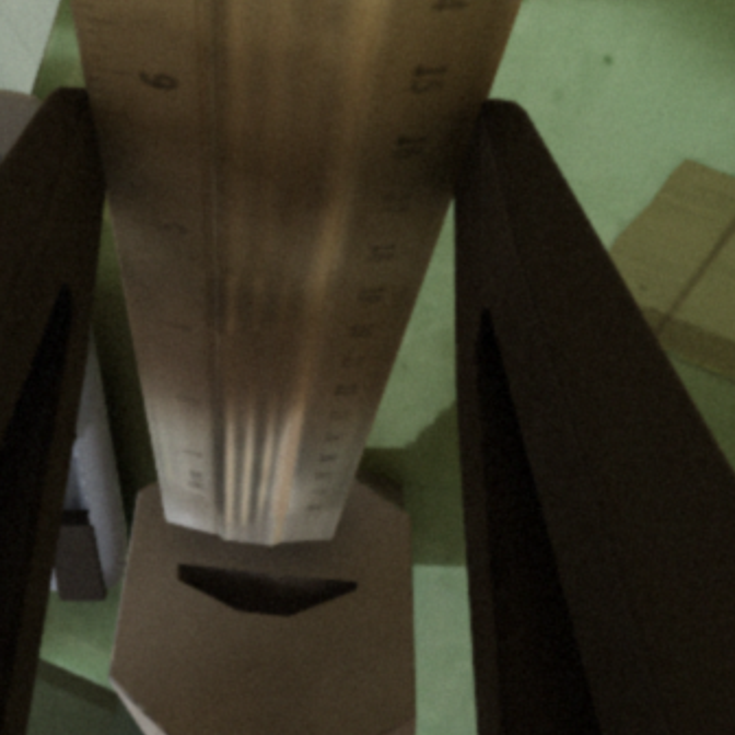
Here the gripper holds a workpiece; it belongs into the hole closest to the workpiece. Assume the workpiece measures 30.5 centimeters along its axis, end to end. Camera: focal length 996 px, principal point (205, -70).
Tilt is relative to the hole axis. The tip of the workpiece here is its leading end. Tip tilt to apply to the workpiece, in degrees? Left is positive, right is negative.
-4.0°

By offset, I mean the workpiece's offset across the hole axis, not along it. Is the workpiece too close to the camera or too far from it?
Too far

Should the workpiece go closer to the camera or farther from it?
Closer

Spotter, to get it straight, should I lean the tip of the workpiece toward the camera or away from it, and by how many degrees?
Toward the camera, 8.3°

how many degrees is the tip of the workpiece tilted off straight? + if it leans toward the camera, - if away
-8.3°

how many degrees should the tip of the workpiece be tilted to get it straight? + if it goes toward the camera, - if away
+8.3°
